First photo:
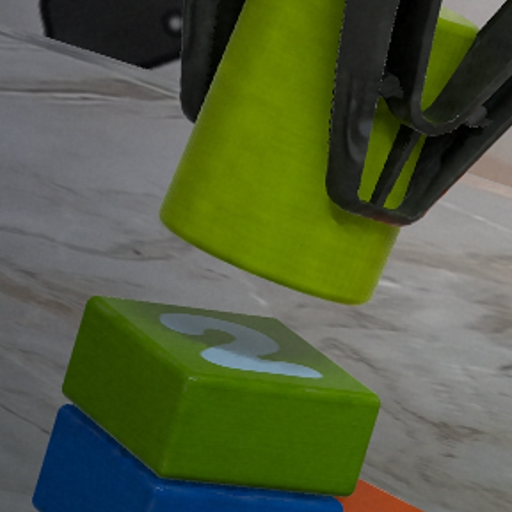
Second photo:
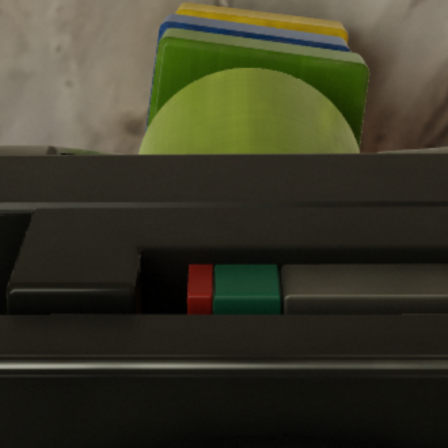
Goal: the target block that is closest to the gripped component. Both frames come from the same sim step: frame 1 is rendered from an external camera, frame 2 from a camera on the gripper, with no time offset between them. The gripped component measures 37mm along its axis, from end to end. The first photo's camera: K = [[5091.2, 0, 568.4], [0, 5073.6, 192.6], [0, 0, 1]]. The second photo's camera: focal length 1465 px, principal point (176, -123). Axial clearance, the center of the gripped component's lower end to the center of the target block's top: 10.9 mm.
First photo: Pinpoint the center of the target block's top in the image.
(235, 344)
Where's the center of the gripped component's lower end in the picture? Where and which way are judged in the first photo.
(261, 263)
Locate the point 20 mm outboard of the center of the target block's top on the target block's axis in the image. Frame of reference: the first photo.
(280, 194)
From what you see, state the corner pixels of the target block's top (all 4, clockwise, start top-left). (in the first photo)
(84, 291), (278, 315), (388, 397), (190, 374)
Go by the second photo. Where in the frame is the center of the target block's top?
(250, 156)
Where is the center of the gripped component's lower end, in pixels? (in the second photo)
(249, 174)
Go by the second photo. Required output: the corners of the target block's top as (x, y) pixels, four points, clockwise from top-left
(157, 36), (369, 62), (343, 277), (132, 248)
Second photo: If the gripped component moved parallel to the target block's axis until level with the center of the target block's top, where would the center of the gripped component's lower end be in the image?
(249, 157)
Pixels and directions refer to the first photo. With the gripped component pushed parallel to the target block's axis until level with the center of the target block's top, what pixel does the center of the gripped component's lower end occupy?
(237, 344)
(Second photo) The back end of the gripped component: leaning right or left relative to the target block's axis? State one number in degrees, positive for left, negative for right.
-1.0
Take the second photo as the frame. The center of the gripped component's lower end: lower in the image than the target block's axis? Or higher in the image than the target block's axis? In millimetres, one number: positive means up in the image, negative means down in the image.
-0.2
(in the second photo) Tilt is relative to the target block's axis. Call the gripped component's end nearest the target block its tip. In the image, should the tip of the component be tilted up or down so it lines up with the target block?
down
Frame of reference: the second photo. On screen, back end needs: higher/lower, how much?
Higher, 8.5°
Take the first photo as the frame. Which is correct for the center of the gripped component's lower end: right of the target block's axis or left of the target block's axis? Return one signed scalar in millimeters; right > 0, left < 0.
0.2
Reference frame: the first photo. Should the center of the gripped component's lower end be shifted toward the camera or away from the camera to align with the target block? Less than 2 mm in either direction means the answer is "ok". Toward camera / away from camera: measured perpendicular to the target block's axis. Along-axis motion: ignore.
ok
